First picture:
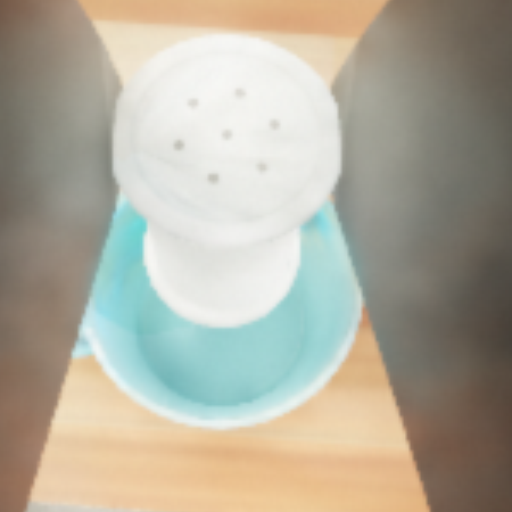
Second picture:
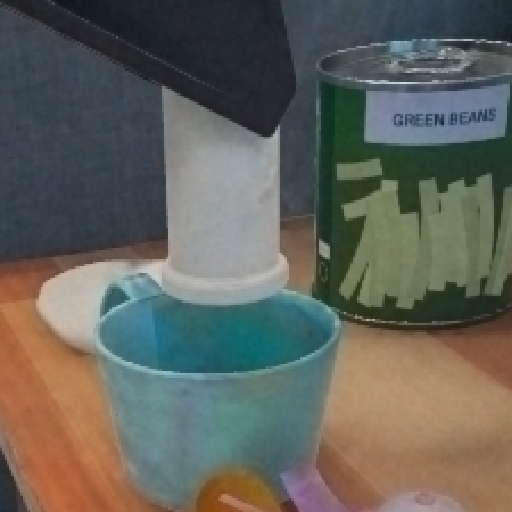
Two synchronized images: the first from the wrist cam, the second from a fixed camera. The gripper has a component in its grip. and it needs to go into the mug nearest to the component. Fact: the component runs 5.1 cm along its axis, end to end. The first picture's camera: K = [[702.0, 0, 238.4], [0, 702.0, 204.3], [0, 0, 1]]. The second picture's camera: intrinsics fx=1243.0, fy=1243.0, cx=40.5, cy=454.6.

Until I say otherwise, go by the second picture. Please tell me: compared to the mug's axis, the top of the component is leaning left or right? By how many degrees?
0.3° left
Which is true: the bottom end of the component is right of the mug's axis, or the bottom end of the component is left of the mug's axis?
right
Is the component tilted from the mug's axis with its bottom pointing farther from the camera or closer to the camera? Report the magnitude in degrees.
1.4° farther
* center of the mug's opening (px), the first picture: (221, 278)
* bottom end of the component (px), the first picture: (222, 252)
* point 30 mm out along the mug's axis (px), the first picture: (219, 228)
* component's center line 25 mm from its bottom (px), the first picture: (224, 206)
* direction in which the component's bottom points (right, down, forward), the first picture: [-0.03, 0.36, 0.93]
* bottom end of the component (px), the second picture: (224, 283)
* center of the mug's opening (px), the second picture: (215, 325)
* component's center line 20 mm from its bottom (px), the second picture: (222, 200)
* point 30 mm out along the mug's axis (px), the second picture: (213, 202)
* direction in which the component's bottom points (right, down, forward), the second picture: [0.09, 0.87, 0.48]
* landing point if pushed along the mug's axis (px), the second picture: (224, 324)
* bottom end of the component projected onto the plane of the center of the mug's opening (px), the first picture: (222, 267)
